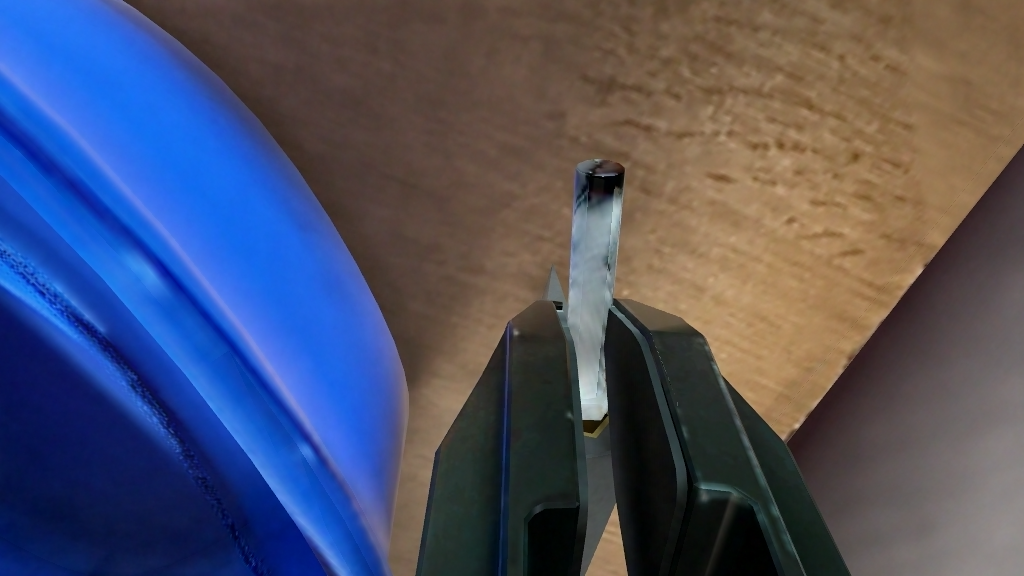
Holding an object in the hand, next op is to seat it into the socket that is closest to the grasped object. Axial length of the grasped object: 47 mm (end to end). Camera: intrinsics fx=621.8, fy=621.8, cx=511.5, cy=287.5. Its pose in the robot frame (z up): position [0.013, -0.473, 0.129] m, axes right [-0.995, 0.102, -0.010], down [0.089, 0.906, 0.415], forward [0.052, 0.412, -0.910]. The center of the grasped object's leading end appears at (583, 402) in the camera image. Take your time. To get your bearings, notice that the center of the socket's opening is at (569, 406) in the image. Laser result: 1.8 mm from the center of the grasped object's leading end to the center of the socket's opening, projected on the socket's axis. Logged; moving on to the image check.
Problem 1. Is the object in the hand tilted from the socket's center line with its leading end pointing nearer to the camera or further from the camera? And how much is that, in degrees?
11° further
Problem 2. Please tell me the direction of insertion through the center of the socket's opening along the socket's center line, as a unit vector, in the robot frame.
[0.35, 0.94, 0.00]
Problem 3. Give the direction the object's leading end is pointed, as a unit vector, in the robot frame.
[0.10, 0.99, -0.12]
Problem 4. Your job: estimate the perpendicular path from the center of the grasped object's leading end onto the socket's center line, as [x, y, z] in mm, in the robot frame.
[2.0, -0.7, -0.4]
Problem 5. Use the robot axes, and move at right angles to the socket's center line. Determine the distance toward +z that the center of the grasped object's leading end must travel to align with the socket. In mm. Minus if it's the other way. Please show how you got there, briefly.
Move to the right ≈ -2.2 mm, along [-0.90, 0.33, 0.27]
Move further from the camera ≈ -0.2 mm, along [-0.26, 0.09, -0.96]
z: -2.2 × 0.27 + -0.2 × -0.96 = -0.4 mm
Answer: -0.4
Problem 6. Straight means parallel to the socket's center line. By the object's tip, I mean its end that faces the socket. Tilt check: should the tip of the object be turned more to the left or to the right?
left
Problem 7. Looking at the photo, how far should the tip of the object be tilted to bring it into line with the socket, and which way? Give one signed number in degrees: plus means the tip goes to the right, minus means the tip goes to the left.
-12°
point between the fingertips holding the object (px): (587, 310)
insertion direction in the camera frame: [-0.25, 0.88, 0.40]
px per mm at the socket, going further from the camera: 2.9
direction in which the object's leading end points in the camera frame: [0.00, 0.86, 0.52]
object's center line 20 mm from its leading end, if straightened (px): (616, 311)
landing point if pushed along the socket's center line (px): (580, 410)
